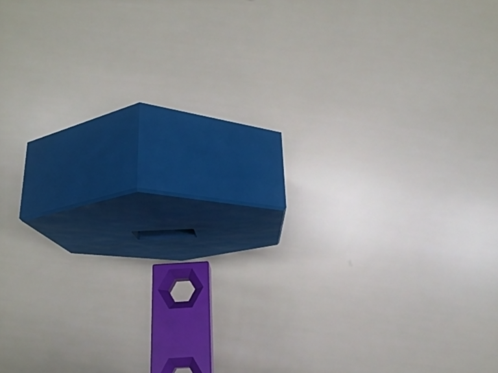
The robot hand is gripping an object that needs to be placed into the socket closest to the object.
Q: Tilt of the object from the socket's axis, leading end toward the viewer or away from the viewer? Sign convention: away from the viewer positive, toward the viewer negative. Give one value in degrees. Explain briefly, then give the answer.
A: If it were straight, the object would be seen about 79° from end-on
It's seen about 75° from end-on
Its rear end leans 79 - 75 = 4° toward the viewer, so its leading end points away from the viewer
=> 4

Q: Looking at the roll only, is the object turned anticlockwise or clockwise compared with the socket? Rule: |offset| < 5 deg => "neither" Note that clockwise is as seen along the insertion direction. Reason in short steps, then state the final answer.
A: Across its leading end, its midline runs from (154, 267) to (209, 264)
Matched to the socket, that would run from (154, 267) to (210, 264)
So it's rolled about 1° anticlockwise
=> neither

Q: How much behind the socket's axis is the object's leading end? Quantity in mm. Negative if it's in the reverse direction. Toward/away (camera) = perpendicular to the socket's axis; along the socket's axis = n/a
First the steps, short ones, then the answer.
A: Leading end at (182, 266), socket at (165, 234)
Gap along the axis ≈ 8.8 mm
Pushed straight in, it lands at (182, 227)
Its miss has a component of 7.3 px toward the viewer
Scale that way ≈ 1.12 px/mm
Offset = 7.3 / 1.12 = 6.5 mm
=> -6.5

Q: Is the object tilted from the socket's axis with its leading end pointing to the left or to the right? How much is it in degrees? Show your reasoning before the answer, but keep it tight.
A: Leading end at (182, 266)
20 mm back along its center line: (182, 362)
If it were straight, that would be at (182, 362)
The difference has a component of 0.4 px to the right
At about 4.96 px/mm, that's 0.4 / 4.96 = 0.1 mm
Its rear end leans asin(0.1 / 20) = 0° that way
=> 0 deg

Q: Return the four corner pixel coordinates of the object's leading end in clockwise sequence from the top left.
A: (152, 264), (208, 260), (211, 268), (157, 271)

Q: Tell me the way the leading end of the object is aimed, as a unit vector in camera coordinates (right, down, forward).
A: [-0.05, -0.91, 0.40]

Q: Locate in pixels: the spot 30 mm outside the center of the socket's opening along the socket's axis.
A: (163, 370)
